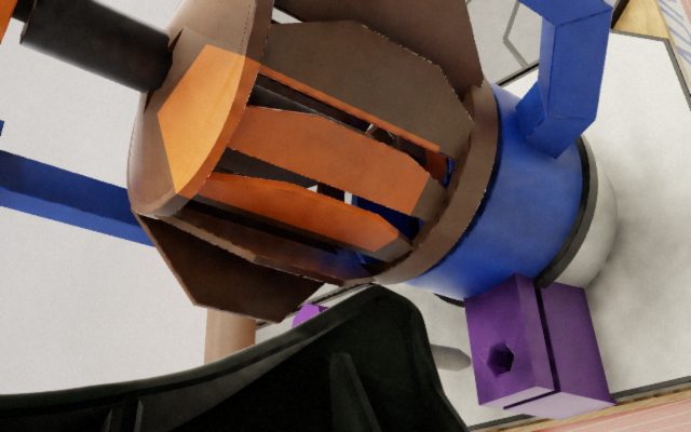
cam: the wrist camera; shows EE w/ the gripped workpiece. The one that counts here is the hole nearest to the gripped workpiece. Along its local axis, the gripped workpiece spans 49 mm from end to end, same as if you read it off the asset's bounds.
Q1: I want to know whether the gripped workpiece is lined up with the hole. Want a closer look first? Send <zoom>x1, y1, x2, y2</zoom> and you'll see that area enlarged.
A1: <zoom>410, 290, 530, 410</zoom>
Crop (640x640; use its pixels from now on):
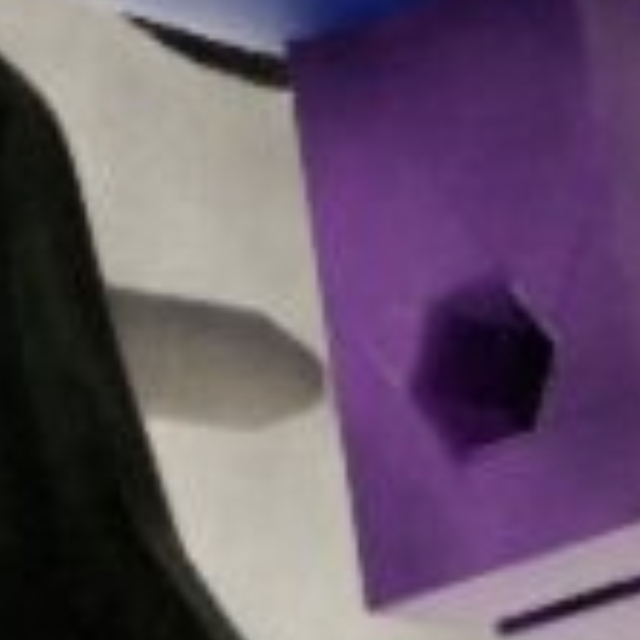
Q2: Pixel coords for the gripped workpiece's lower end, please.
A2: [306, 382]
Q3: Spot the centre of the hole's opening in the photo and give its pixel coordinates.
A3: [479, 366]
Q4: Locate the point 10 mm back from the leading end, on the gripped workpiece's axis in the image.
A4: [148, 356]
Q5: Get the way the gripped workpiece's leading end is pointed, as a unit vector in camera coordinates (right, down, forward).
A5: [0.83, 0.23, 0.51]
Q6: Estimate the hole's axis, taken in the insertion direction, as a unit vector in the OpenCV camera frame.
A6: [0.80, 0.28, 0.53]
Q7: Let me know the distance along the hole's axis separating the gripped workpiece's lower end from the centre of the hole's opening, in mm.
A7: 11.1 mm
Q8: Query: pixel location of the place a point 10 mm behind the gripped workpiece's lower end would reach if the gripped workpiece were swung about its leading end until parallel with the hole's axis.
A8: [156, 347]
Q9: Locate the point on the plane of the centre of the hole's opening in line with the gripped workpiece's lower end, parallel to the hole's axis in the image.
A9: [461, 418]
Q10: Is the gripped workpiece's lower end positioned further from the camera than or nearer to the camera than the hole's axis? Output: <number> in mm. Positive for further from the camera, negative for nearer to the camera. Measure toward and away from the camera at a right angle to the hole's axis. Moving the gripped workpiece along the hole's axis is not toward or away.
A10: 0.5
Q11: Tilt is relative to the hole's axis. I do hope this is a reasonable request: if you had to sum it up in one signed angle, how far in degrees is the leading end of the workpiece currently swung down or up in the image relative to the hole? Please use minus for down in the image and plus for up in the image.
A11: +3°
